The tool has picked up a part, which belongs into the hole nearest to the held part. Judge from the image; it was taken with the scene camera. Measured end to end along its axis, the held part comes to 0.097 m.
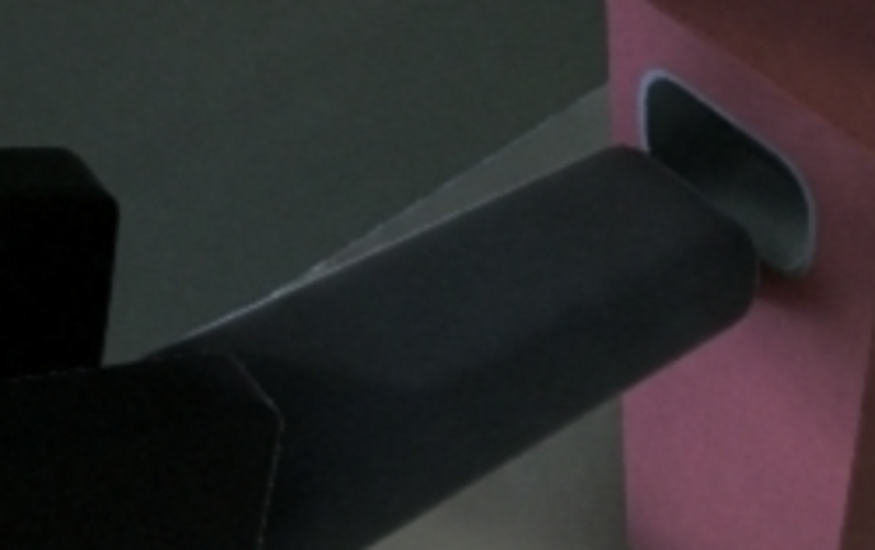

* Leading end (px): (701, 219)
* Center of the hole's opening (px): (724, 174)
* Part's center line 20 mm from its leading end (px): (547, 300)
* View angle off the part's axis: 59°
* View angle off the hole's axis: 58°
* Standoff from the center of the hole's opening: 1.3 mm
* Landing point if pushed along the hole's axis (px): (709, 214)
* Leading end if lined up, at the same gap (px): (715, 179)
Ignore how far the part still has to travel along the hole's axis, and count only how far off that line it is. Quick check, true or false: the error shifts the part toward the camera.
False
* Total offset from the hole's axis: 7.4 mm
